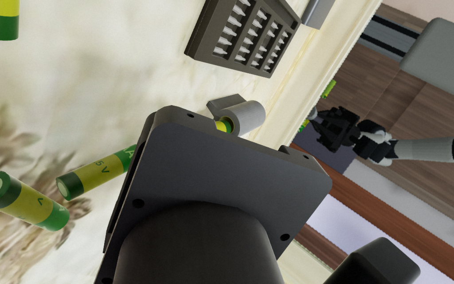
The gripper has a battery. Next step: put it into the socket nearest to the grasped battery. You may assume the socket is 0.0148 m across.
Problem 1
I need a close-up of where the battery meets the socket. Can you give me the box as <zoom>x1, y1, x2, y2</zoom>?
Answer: <zoom>180, 80, 280, 180</zoom>
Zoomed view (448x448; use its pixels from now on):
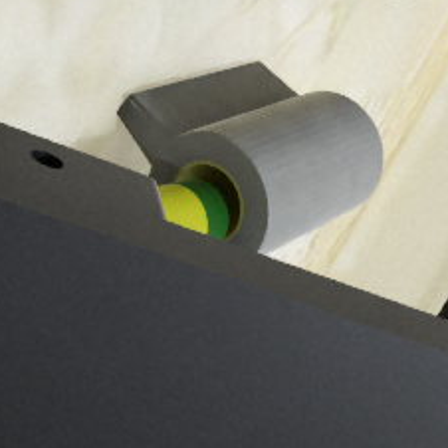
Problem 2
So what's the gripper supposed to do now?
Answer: Tilt the battery's tail end 5° toward the bottom of the picture, pivoting on its leading end. Move the battery 1.5 mm toward the top of the picture and 2.2 mm to the near side. Then push it straight in.
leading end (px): x=197, y=216
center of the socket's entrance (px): x=205, y=203
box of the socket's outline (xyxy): [172, 163, 240, 242]
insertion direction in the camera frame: [0.53, -0.27, 0.80]
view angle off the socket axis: 35°
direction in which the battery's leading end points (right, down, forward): [0.54, -0.19, 0.82]
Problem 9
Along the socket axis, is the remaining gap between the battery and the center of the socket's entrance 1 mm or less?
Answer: yes
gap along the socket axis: 0.9 mm
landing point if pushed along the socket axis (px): x=200, y=214
